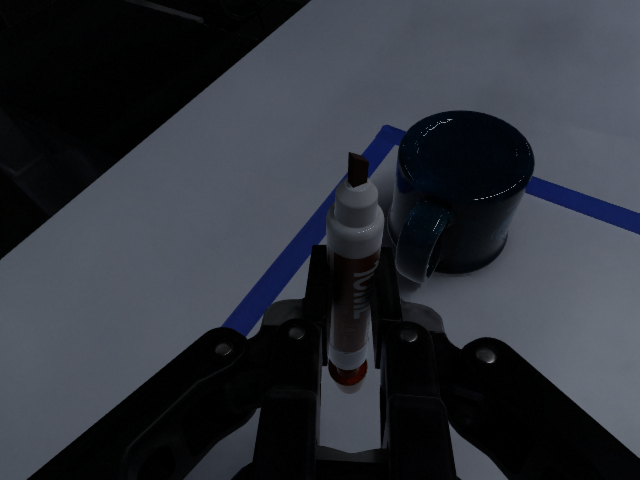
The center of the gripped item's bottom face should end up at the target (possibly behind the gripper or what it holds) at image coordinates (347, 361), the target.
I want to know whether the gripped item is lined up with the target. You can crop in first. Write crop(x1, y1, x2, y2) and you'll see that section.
crop(300, 290, 400, 390)
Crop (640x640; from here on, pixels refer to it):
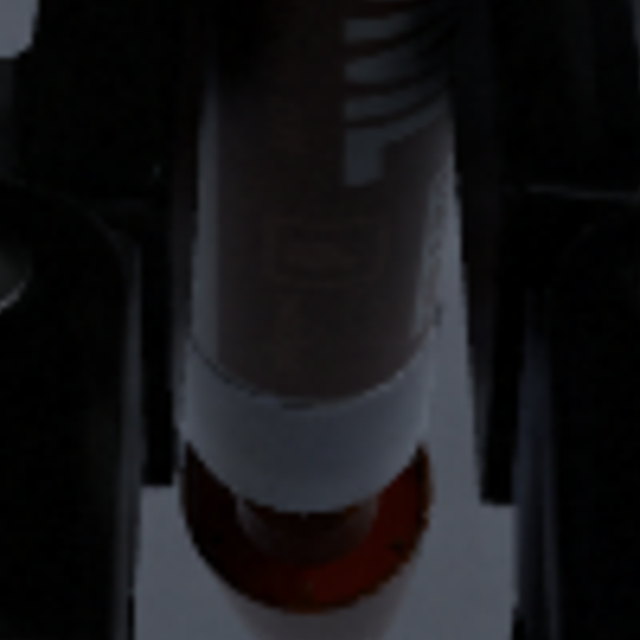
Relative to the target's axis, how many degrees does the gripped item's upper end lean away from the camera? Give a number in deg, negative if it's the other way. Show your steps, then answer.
If it were straight, the gripped item would be seen about 20° from end-on
It's seen about 26° from end-on
Its upper end leans 26 - 20 = 6° away from the camera, so its leading end points toward the camera
Answer: 6
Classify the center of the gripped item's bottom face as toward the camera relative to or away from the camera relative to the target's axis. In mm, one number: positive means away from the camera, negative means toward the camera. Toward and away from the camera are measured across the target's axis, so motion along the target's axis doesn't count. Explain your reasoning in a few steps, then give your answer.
Leading end at [303, 394], target at [302, 460]
Gap along the axis ≈ 6.1 mm
Pushed straight on, it lands at [306, 424]
Its miss has a component of 35.6 px away from the camera
Scale that way ≈ 13.38 px/mm
Offset = 35.6 / 13.38 = 2.7 mm
Answer: 2.7
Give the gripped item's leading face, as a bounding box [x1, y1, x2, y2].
[179, 282, 428, 514]
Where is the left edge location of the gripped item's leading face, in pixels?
[178, 404]
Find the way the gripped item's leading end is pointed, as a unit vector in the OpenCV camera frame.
[0.02, 0.65, 0.76]
